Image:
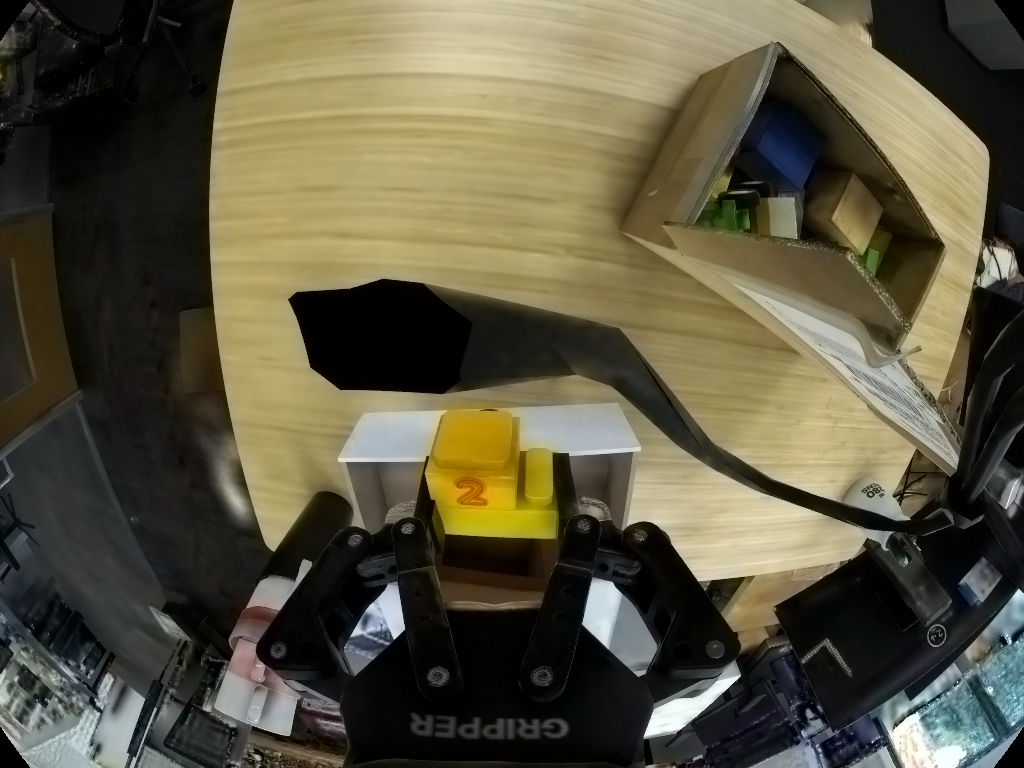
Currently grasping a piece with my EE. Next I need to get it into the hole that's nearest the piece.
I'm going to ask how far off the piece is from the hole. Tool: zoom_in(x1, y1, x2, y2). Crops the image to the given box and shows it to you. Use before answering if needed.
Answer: zoom_in(290, 390, 570, 670)
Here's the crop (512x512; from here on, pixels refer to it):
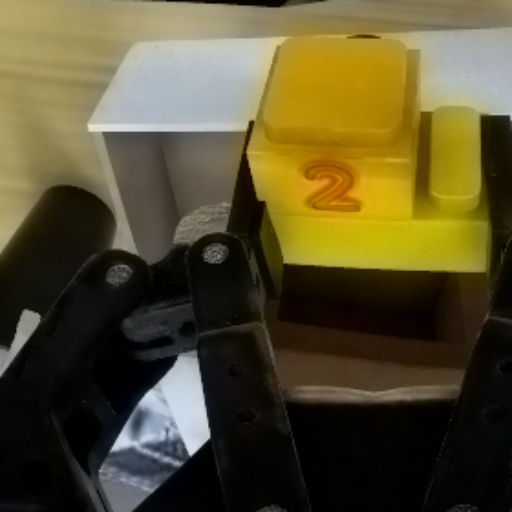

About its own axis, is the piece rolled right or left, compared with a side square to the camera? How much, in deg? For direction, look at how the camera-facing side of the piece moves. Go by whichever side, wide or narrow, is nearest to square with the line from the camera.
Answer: Left, 7°
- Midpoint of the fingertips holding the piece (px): [383, 142]
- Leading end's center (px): [384, 213]

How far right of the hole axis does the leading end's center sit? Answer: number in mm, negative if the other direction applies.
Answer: -2.7
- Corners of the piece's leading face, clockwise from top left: [294, 158], [485, 165], [486, 272], [273, 263]
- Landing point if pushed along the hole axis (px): [355, 313]
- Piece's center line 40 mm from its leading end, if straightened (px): [425, 70]
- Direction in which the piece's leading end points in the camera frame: [0.02, 0.80, 0.59]
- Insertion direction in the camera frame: [-0.23, 0.89, 0.39]
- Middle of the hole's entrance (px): [373, 287]

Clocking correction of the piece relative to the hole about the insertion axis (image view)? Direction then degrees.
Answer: CCW 4 deg

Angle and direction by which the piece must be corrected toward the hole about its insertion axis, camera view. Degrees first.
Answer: 4° counterclockwise

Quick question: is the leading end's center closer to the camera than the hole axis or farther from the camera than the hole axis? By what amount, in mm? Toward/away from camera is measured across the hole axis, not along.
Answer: Closer, 11.2 mm

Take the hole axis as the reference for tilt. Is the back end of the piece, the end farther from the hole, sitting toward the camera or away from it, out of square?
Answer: Toward the camera
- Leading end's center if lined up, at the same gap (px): [403, 189]

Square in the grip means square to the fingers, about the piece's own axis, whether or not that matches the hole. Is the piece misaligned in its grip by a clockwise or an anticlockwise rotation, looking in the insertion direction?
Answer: Clockwise

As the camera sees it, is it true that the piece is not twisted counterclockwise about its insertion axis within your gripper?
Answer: Yes
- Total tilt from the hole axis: 19°
